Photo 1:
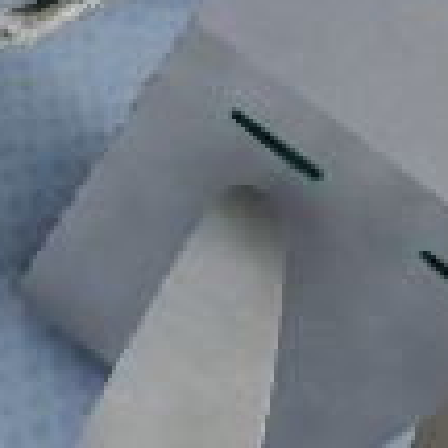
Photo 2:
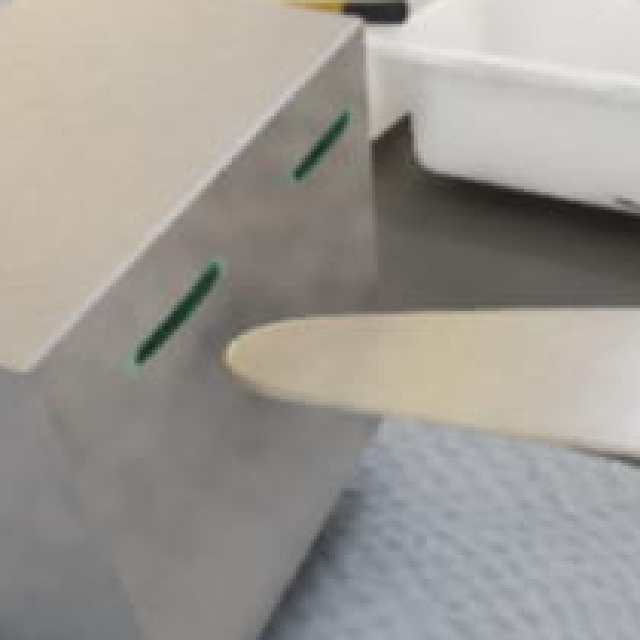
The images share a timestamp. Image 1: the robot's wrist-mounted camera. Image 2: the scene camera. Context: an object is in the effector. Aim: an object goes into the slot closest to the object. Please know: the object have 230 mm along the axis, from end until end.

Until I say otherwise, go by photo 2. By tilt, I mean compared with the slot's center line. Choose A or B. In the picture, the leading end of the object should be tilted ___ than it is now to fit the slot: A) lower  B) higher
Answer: B
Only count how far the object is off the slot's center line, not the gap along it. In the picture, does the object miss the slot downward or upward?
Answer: It misses downward in the picture.
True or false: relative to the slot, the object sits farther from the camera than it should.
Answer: True
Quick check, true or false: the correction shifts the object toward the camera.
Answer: True
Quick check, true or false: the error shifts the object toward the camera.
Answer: False
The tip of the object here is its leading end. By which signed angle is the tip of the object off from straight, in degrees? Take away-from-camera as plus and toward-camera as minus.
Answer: +2.6°
